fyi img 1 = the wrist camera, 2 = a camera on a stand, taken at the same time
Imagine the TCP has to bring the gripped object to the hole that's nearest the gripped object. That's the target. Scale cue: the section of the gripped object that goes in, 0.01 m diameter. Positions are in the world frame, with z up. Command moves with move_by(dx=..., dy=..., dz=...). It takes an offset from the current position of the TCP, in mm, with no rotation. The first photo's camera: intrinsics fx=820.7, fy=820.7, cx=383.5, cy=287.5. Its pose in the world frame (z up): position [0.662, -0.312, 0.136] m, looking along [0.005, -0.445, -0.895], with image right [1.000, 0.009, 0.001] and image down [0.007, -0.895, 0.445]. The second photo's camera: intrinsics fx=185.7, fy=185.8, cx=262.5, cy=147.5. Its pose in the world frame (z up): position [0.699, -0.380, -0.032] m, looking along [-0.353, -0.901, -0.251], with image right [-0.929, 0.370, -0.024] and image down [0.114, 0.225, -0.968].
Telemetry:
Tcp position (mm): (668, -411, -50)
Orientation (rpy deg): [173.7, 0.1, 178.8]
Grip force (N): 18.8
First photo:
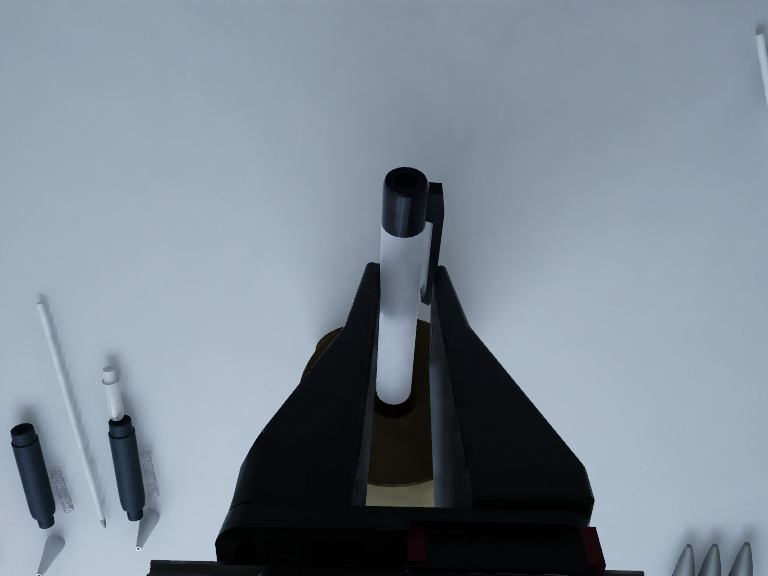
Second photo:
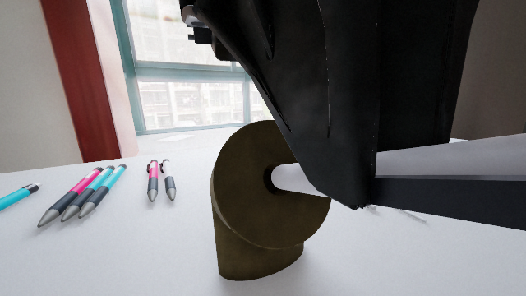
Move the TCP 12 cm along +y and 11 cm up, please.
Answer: move_by(dx=0, dy=120, dz=110)

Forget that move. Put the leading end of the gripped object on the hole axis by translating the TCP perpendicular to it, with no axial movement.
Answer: move_by(dx=0, dy=0, dz=0)
